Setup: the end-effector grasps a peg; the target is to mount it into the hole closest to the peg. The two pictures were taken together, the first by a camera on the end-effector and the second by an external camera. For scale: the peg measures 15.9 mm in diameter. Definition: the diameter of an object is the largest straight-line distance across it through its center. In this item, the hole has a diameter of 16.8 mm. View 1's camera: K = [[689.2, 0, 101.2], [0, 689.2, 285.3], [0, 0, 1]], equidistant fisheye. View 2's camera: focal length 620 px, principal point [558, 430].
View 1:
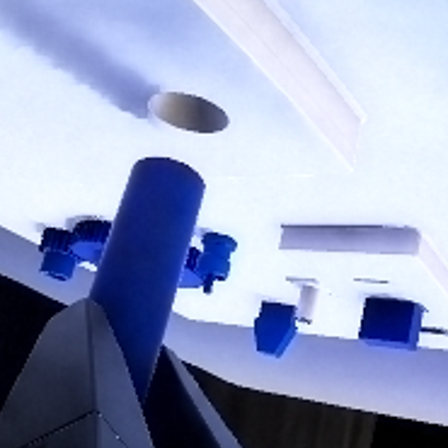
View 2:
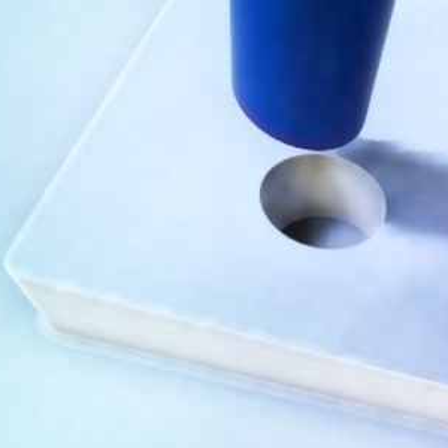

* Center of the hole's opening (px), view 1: [188, 113]
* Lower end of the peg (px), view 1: [168, 177]
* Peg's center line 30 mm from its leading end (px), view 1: [128, 308]
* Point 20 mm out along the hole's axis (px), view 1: [164, 203]
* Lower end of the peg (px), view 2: [301, 97]
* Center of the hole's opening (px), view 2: [324, 199]
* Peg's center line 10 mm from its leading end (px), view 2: [308, 35]
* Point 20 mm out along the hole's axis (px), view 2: [320, 79]
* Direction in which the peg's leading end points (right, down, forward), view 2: [-0.44, 0.23, 0.87]
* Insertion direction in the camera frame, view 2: [-0.31, 0.37, 0.88]
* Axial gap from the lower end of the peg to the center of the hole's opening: 13 mm
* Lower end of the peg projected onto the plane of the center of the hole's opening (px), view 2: [306, 169]
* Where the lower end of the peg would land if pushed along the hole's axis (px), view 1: [183, 124]
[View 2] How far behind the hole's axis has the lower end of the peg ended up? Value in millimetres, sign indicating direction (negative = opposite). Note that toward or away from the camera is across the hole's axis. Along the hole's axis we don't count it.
5
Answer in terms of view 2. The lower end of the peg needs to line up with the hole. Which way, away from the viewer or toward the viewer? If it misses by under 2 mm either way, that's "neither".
Toward
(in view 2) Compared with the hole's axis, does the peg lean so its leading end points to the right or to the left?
Left
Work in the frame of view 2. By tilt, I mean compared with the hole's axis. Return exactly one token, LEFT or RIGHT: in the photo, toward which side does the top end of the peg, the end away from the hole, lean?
RIGHT
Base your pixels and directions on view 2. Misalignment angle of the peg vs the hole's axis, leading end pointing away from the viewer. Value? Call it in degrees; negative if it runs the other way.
9
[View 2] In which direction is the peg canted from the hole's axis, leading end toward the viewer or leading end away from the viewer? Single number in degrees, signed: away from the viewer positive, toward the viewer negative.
9
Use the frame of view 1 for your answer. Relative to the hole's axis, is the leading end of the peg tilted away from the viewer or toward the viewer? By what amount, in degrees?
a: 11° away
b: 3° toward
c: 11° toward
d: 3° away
a
